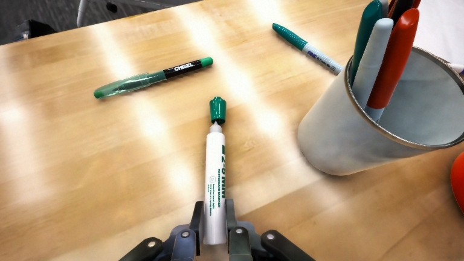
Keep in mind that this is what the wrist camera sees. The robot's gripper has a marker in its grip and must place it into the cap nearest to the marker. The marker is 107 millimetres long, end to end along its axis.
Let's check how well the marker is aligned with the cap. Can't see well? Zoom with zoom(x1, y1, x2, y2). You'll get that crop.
zoom(170, 70, 270, 170)
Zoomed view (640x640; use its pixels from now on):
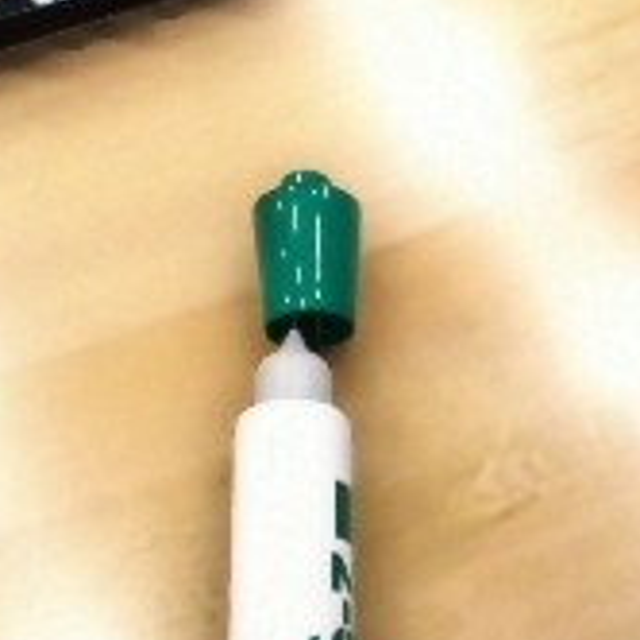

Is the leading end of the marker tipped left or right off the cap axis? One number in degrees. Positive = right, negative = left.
1

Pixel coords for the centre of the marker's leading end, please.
[293, 329]

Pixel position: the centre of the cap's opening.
[309, 330]

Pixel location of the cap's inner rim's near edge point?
[309, 311]

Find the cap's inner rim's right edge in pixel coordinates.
[353, 329]

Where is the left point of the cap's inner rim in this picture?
[266, 331]

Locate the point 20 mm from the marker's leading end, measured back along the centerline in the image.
[293, 449]

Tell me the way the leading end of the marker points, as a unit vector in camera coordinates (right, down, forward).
[-0.03, -0.92, 0.40]

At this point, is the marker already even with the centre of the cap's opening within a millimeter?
yes

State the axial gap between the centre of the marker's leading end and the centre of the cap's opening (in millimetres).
0.6

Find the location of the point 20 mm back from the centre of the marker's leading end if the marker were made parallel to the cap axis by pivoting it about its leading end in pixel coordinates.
[296, 449]

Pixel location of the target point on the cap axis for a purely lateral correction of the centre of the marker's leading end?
[310, 333]

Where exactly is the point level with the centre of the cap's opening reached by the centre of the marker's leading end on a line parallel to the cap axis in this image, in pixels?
[293, 326]
